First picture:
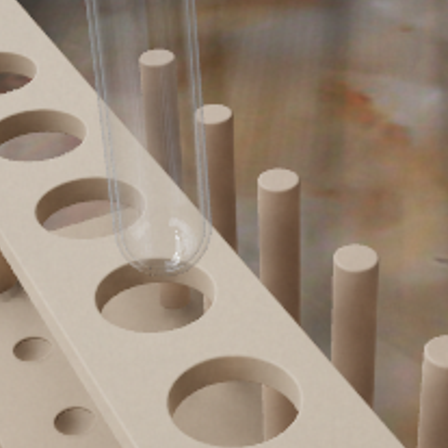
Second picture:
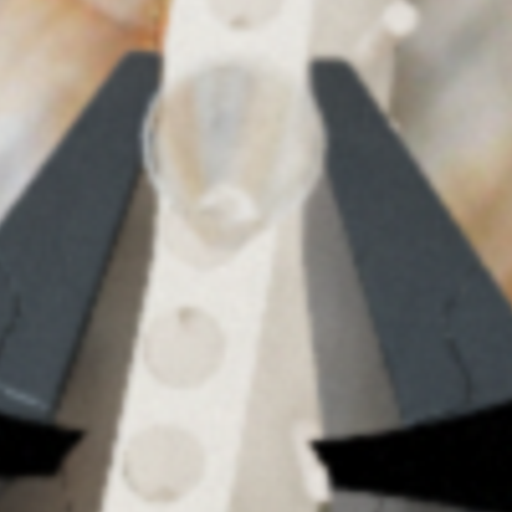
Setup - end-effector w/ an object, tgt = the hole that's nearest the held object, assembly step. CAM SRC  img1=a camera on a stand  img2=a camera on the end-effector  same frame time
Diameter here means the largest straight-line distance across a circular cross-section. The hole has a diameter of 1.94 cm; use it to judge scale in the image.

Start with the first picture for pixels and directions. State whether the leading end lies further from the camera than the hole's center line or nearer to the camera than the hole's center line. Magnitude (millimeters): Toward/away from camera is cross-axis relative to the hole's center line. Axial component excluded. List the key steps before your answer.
Leading end at x=166, y=268, hole at x=155, y=293
Gap along the axis ≈ 1.5 mm
Pushed straight in, it lands at x=167, y=275
Its miss has a component of 16.9 px further from the camera
Scale that way ≈ 3.69 px/mm
Offset = 16.9 / 3.69 = 4.6 mm
Answer: further, 4.6 mm
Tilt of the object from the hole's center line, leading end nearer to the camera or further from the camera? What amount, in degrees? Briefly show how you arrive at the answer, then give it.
Leading end at x=166, y=268
30 mm back along its center line: x=150, y=106
If it were straight, that would be at x=155, y=111
The difference has a component of 5.3 px further from the camera
At about 3.26 px/mm, that's 5.3 / 3.26 = 1.6 mm
Its back end leans asin(1.6 / 30) = 3° that way, so its leading end points nearer to the camera
Answer: nearer, 3°
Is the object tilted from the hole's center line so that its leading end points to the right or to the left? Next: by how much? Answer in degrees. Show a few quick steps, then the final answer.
Leading end at x=166, y=268
30 mm back along its center line: x=150, y=106
If it were straight, that would be at x=155, y=111
The difference has a component of 4.0 px to the left
At about 6.51 px/mm, that's 4.0 / 6.51 = 0.6 mm
Its back end leans asin(0.6 / 30) = 1° that way, so its leading end points to the right
Answer: right, 1°
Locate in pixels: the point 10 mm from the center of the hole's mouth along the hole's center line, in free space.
x=151, y=243
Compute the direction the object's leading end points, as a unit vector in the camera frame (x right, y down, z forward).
[0.05, 0.85, 0.53]
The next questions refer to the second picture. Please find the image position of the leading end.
x=224, y=217
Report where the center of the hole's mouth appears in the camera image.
x=206, y=229
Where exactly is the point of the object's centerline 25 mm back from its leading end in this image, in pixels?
x=225, y=212
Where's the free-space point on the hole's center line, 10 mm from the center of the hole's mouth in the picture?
x=205, y=230
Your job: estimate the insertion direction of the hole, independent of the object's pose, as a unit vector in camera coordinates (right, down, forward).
[0.06, 0.16, 0.98]
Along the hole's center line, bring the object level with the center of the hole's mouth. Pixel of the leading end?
x=224, y=217
